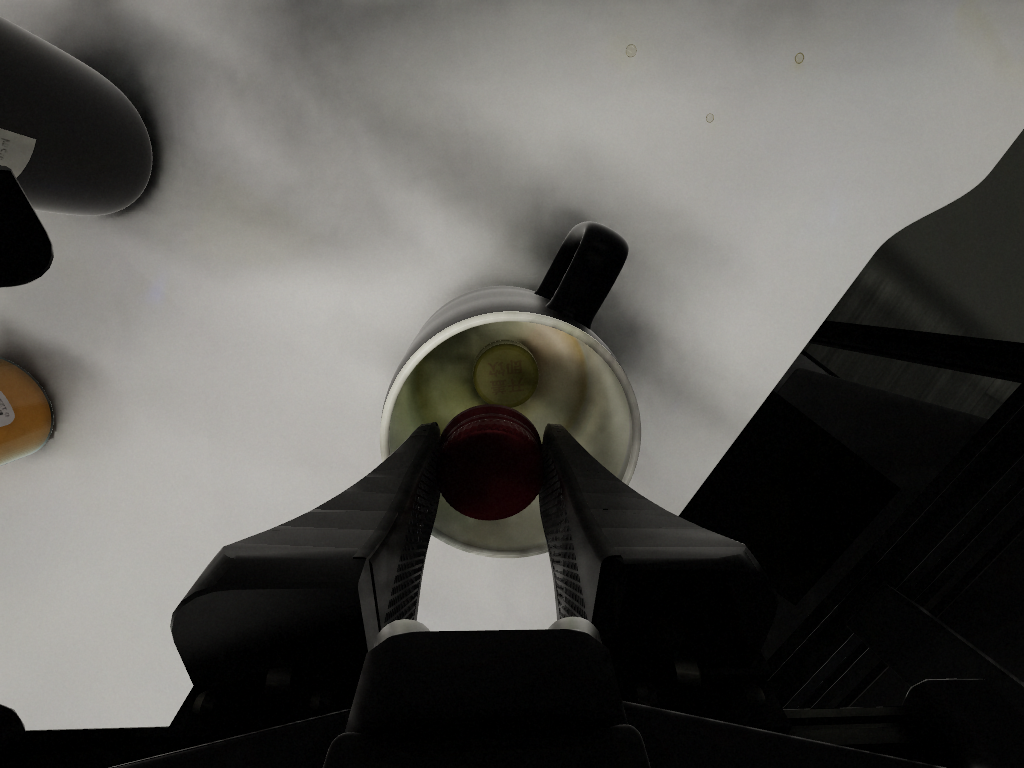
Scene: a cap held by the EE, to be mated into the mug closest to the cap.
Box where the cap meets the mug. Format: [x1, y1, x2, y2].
[300, 200, 860, 760]
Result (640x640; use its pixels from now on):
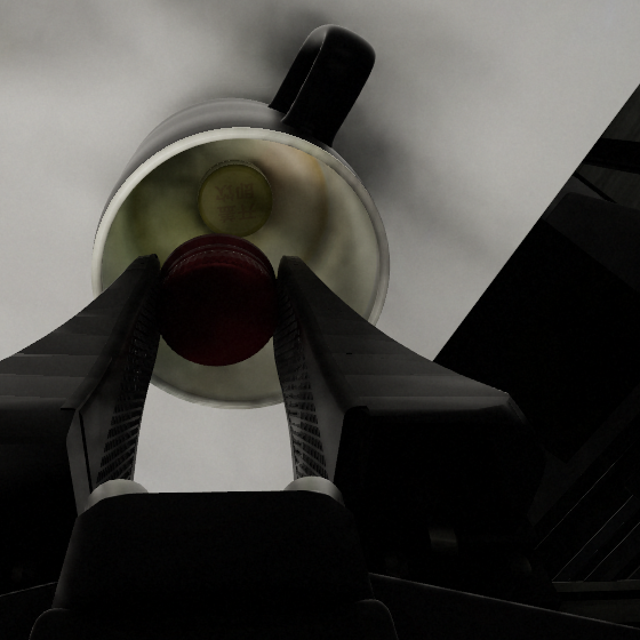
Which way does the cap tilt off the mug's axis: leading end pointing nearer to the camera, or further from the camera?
nearer
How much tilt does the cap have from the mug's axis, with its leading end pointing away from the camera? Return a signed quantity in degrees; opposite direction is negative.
-4.6
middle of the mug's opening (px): (243, 280)
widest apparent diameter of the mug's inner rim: 282 px
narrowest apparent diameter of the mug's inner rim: 262 px
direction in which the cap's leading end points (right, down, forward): [-0.06, -0.32, 0.95]
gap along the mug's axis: 5.1 mm
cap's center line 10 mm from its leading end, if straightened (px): (217, 305)
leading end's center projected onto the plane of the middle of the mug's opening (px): (217, 280)
